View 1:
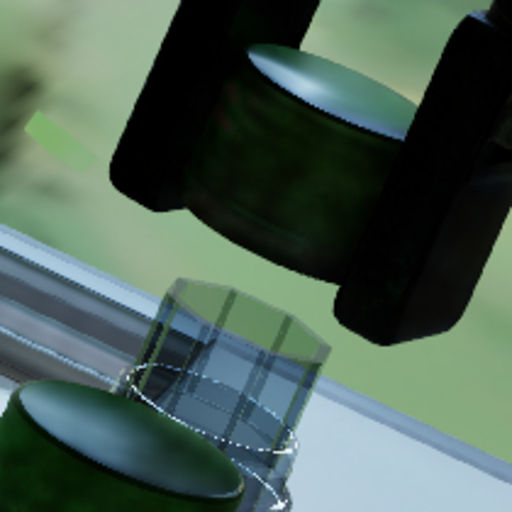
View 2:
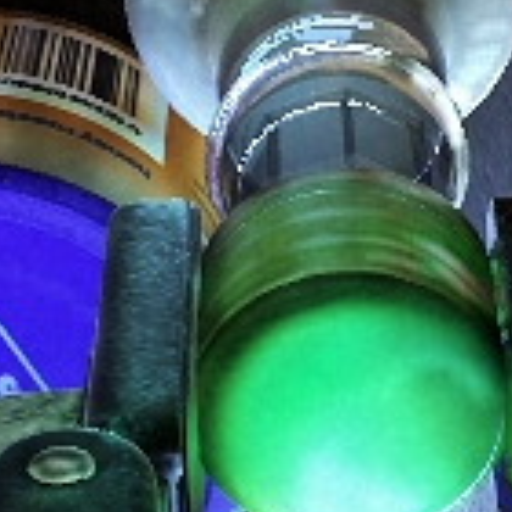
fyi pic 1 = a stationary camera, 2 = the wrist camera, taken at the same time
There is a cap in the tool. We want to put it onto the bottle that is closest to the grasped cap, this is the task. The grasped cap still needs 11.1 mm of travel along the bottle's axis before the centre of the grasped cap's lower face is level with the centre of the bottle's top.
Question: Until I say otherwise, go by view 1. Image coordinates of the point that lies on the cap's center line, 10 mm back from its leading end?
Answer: [317, 155]

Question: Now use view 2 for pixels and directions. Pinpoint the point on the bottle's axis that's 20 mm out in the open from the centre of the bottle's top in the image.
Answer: [351, 375]

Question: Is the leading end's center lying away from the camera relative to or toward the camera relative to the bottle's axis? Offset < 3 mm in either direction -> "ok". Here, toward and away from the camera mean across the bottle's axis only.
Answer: ok

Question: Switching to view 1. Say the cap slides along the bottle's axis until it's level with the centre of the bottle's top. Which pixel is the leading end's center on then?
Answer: [243, 322]

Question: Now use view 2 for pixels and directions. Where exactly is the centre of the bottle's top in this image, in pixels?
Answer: [343, 256]

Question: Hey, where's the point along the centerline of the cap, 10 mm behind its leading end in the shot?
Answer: [347, 362]

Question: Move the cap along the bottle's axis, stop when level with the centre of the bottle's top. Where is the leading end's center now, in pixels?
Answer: [340, 236]

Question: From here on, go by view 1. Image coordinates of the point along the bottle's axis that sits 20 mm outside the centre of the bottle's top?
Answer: [319, 161]

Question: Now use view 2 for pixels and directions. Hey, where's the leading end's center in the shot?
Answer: [344, 299]

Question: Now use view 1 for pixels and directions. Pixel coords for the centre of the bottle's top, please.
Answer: [249, 319]

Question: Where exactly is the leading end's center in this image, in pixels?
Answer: [281, 234]
